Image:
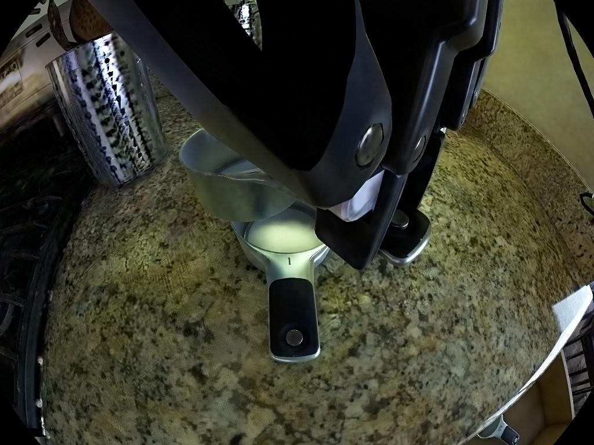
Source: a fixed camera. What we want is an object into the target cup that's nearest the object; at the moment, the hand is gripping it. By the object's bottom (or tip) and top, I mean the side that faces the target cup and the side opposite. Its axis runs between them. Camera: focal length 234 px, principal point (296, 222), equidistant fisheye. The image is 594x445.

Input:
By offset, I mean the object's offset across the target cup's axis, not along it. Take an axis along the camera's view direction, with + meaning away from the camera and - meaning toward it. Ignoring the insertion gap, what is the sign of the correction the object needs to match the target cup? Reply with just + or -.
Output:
+

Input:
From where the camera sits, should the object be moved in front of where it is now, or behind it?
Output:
behind

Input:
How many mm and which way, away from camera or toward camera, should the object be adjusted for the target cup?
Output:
4.9 mm away from the camera.

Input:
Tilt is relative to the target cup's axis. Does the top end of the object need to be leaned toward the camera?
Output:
Yes

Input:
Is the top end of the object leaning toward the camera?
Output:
No

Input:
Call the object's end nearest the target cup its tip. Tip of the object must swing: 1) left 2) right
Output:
1

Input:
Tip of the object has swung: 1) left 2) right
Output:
2

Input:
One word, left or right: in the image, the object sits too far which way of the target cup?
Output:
left

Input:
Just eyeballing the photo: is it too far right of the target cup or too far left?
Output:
It's too far left.

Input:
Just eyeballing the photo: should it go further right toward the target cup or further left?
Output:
It should go further right.
